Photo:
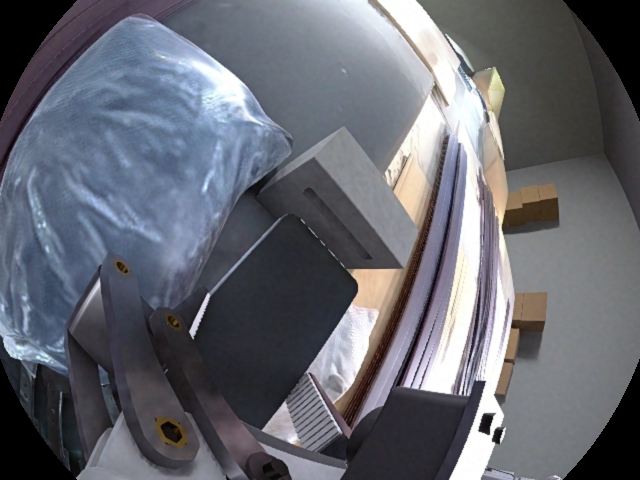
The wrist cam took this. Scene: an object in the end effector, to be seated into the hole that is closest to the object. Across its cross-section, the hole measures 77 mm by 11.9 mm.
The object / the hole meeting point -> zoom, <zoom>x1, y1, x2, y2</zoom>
<zoom>90, 100, 470, 480</zoom>
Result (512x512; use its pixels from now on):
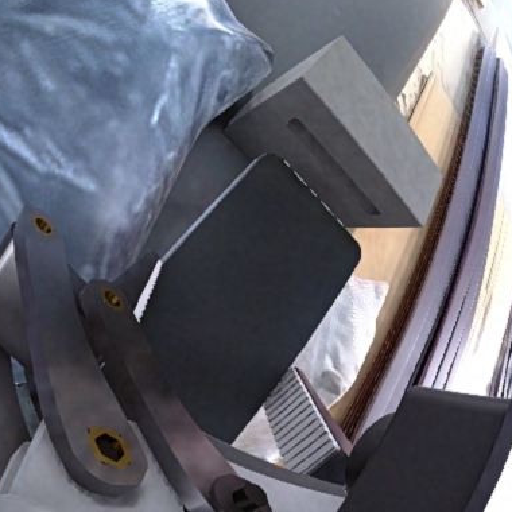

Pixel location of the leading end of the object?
(318, 203)

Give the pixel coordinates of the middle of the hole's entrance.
(336, 171)

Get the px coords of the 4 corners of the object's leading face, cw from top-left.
(269, 156), (277, 151), (363, 246), (353, 246)

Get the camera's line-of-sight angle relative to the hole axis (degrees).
58°

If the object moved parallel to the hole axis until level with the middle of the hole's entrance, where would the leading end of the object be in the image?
(340, 168)

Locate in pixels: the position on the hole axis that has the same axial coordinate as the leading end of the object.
(315, 205)

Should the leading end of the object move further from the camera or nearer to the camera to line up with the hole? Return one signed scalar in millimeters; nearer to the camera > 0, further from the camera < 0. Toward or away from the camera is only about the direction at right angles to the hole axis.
-4

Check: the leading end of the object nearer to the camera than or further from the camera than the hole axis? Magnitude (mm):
Nearer, 4 mm

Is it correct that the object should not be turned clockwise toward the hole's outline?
No

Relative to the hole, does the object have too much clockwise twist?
No.

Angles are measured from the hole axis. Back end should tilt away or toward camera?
away

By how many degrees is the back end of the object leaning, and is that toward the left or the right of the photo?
5°, toward the left.
